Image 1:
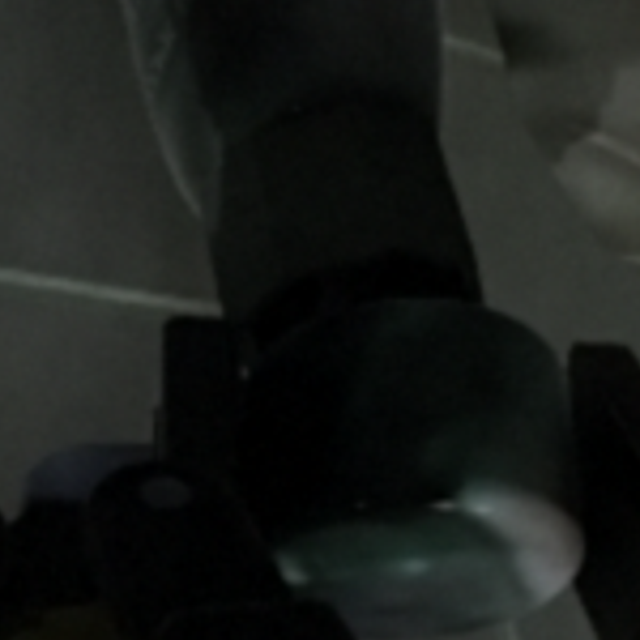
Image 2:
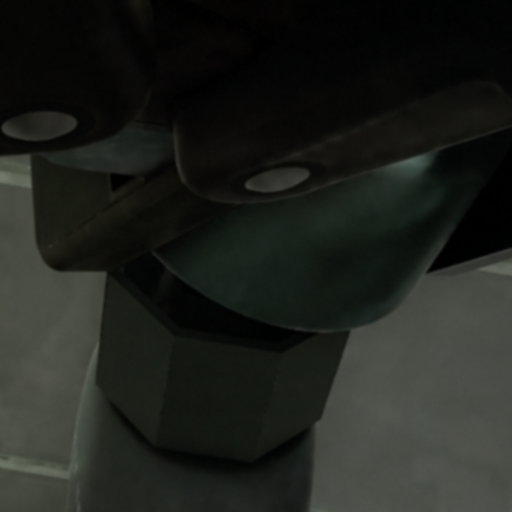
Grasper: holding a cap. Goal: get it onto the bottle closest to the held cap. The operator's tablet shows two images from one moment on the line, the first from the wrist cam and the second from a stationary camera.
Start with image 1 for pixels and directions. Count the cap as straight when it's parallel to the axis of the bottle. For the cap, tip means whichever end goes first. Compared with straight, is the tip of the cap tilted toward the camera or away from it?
The tip is tilted 7° away from the camera.
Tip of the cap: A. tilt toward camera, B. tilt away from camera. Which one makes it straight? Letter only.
A
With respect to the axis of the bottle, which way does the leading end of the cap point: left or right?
right
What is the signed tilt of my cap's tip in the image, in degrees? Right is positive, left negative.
9°
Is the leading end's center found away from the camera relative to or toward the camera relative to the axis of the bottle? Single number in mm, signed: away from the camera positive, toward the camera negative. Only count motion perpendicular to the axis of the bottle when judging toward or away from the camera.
-5
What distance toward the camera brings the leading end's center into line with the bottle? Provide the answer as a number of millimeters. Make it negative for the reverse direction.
-5
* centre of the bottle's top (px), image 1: [361, 322]
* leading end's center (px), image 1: [401, 385]
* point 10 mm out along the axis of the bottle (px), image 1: [381, 399]
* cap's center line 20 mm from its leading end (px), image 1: [411, 552]
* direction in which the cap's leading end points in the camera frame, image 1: [0.05, -0.78, 0.62]
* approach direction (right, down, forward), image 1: [-0.14, -0.82, 0.56]
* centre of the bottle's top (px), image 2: [234, 257]
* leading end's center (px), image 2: [262, 215]
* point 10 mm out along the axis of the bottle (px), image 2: [248, 190]
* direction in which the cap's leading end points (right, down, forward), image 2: [-0.35, 0.63, 0.70]
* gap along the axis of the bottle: 11 mm
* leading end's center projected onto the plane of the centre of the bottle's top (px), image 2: [245, 290]
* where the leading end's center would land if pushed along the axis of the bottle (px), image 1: [378, 296]
